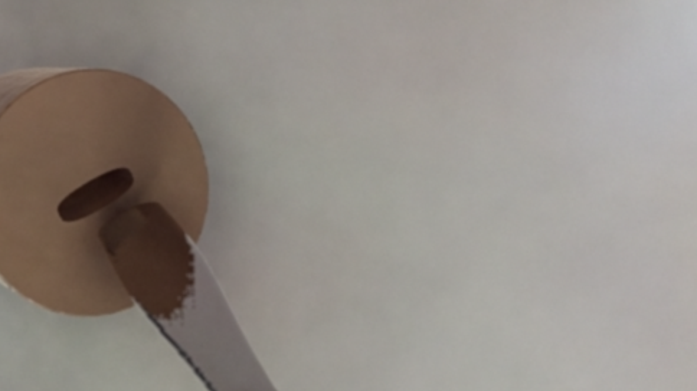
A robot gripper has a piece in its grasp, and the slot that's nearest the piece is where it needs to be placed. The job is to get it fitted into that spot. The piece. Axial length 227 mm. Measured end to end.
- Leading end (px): [127, 218]
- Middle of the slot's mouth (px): [96, 194]
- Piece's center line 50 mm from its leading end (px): [174, 285]
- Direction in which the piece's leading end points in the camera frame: [-0.31, -0.31, 0.90]
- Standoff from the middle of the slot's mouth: 3.5 mm
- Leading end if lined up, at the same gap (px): [100, 195]
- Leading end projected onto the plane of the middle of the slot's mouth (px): [122, 216]
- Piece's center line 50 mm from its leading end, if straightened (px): [206, 244]
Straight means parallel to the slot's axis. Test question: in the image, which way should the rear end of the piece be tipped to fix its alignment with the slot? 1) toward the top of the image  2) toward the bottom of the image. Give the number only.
1
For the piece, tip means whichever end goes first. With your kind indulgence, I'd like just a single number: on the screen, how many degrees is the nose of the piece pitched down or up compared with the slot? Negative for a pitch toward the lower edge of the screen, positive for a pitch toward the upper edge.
+12°
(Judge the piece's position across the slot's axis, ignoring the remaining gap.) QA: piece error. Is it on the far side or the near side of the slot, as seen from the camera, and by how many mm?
Far side, 9.0 mm
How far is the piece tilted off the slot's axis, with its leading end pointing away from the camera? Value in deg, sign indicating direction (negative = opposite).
5
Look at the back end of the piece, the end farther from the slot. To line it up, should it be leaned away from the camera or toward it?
Away
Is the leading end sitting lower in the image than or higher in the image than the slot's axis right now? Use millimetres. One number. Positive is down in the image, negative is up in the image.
3.4
